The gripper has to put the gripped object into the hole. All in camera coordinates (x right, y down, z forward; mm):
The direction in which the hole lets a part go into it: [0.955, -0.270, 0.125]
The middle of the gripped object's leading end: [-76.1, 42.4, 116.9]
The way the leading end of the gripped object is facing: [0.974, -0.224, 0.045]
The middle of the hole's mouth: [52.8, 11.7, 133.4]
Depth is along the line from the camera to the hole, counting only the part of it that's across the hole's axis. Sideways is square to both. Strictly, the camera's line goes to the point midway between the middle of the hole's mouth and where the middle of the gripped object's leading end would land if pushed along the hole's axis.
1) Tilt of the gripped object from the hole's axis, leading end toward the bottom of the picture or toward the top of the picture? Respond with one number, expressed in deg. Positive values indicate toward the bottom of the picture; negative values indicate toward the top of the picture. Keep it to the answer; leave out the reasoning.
+4

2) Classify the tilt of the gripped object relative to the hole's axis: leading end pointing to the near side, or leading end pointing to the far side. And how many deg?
4° to the near side

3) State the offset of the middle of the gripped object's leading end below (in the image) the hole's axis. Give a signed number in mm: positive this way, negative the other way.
-5.6
